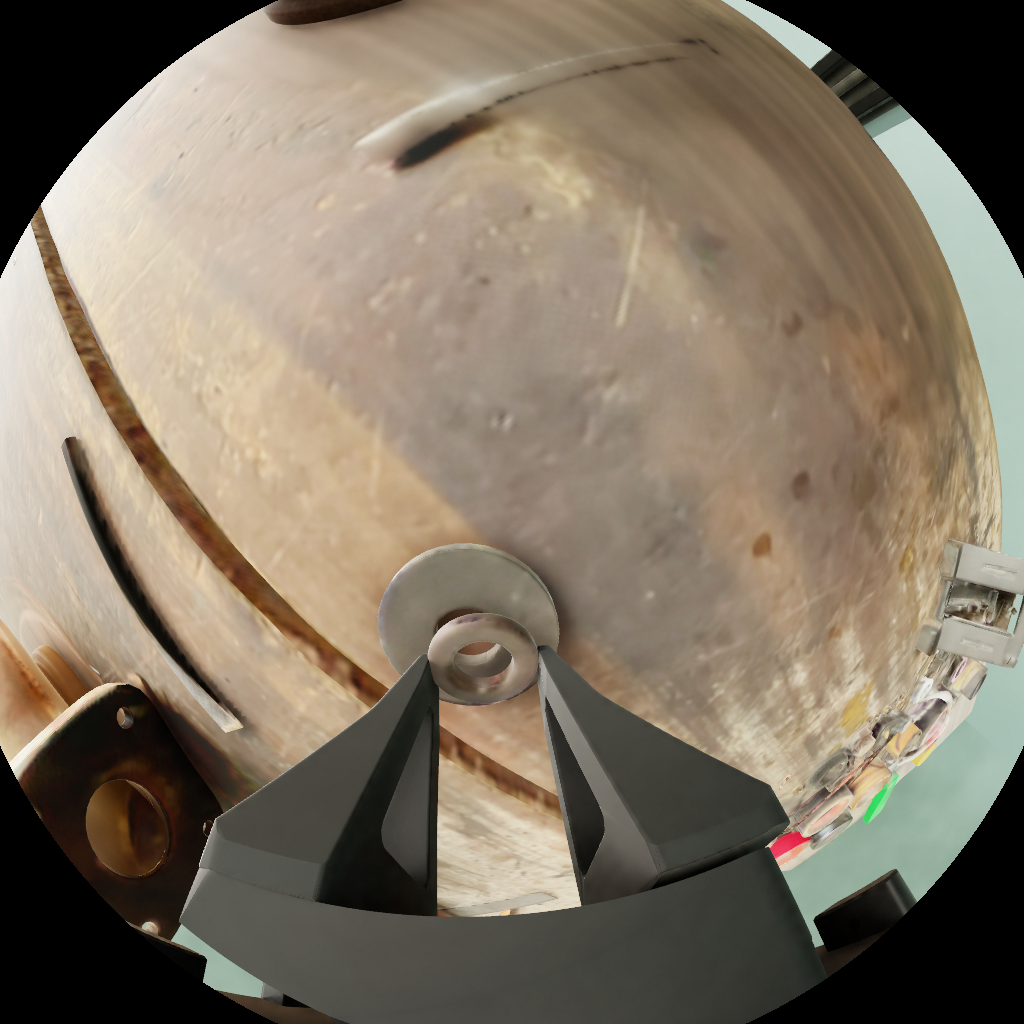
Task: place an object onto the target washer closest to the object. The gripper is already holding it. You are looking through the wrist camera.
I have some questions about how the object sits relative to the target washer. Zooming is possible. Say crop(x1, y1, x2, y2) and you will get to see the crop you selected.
crop(220, 430, 650, 860)
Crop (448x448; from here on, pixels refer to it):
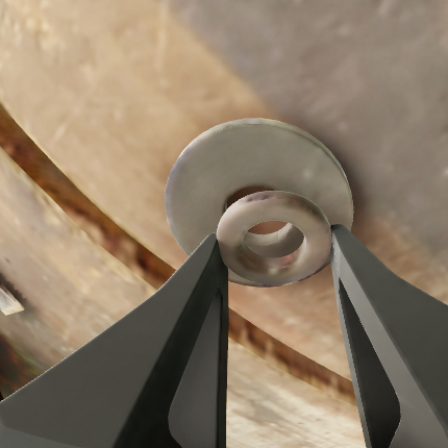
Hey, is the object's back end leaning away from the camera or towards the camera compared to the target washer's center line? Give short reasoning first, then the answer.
If it were straight, the object would be seen about 36° from end-on
It's seen about 43° from end-on
Its back end leans 43 - 36 = 7° away from the camera, so its leading end points towards the camera
Answer: Away
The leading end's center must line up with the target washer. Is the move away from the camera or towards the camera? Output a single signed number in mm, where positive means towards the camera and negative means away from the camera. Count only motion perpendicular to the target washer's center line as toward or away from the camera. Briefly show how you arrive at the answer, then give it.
Leading end at [273, 235], target washer at [258, 217]
Gap along the axis ≈ 7.6 mm
Pushed straight on, it lands at [274, 219]
Its miss has a component of 1.1 px away from the camera
Scale that way ≈ 2.91 px/mm
Offset = 1.1 / 2.91 = 0.4 mm
Answer: 0.4
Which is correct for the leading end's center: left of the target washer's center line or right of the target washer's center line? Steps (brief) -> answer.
Leading end at [273, 235], target washer at [258, 217]
Gap along the axis ≈ 7.6 mm
Pushed straight on, it lands at [274, 219]
Its miss has a component of 17.0 px right
Scale that way ≈ 3.57 px/mm
Offset = 17.0 / 3.57 = 4.8 mm
Answer: Right
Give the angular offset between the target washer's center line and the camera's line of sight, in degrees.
34°
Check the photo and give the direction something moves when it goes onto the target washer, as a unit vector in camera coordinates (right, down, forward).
[-0.03, -0.26, 0.97]
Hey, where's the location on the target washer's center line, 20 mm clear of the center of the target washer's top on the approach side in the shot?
[252, 262]
